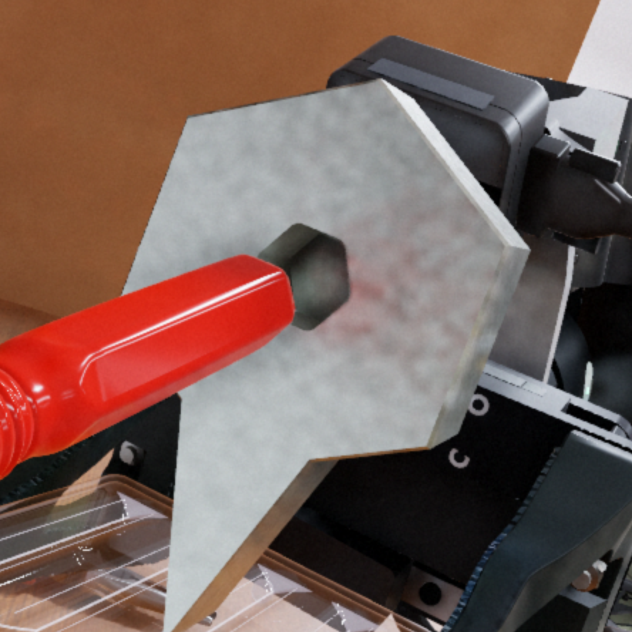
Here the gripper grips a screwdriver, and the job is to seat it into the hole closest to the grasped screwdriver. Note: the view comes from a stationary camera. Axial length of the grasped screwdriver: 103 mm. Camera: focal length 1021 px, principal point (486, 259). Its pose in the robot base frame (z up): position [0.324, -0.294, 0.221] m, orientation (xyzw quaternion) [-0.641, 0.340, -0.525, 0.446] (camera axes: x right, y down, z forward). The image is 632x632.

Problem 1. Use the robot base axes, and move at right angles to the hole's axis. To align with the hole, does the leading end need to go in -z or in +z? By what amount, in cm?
+z, 0.28 cm
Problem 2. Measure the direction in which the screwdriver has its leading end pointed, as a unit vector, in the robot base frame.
[0.98, 0.02, 0.22]
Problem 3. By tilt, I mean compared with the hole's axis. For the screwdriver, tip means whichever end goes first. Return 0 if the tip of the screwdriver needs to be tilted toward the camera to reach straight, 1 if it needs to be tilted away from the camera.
1
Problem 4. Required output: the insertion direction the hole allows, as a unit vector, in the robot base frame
[1.00, 0.00, 0.00]
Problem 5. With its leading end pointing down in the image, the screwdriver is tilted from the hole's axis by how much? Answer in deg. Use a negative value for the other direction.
-12
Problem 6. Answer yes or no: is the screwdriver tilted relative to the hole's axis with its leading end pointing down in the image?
no
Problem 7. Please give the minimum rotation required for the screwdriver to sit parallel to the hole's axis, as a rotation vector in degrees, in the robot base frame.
[0, 13, -1]
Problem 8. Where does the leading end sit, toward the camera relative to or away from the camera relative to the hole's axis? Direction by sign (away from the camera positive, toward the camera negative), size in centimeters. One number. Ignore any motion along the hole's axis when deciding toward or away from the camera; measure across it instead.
0.11
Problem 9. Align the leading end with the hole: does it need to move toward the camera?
yes
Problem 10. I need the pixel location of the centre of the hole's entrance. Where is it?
(302, 276)
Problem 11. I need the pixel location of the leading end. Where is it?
(262, 296)
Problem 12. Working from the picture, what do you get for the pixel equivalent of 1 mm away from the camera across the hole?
6.9
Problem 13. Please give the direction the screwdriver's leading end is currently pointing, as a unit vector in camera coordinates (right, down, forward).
[0.28, -0.18, 0.94]
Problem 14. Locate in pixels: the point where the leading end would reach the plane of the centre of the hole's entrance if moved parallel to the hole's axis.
(294, 295)
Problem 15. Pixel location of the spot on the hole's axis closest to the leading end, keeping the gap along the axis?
(270, 275)
